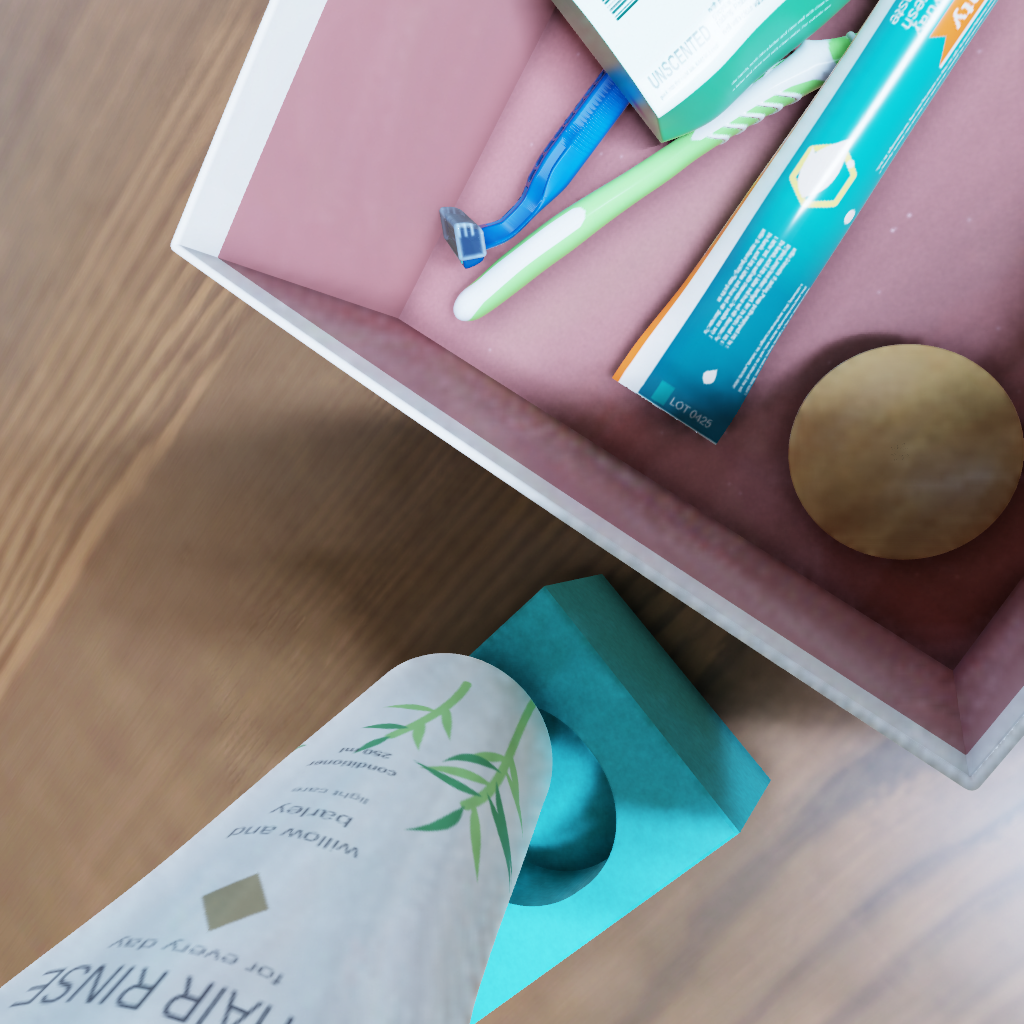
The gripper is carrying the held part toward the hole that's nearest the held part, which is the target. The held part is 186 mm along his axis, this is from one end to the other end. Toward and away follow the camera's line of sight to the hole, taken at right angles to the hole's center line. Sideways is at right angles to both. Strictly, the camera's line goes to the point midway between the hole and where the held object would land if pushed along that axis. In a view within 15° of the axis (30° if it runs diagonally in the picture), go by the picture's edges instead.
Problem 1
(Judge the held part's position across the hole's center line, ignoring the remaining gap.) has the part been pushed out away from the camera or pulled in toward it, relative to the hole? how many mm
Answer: pushed out away from the camera, 1 mm
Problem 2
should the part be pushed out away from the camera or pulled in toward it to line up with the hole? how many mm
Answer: pulled in toward the camera, 1 mm
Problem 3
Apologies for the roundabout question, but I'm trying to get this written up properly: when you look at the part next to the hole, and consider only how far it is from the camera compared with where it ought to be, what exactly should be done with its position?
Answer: Move it closer to the camera
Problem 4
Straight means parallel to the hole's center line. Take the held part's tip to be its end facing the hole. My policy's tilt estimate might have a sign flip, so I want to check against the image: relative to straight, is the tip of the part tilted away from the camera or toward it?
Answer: The tip is tilted away from the camera.
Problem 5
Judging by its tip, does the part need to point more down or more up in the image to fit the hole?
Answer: down
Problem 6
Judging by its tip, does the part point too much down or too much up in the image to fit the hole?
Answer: up
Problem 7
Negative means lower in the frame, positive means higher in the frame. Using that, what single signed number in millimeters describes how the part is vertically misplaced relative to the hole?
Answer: +18 mm
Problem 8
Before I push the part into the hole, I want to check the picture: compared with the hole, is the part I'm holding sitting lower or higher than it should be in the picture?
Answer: higher
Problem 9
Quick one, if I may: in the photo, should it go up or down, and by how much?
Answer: Down, 18 mm
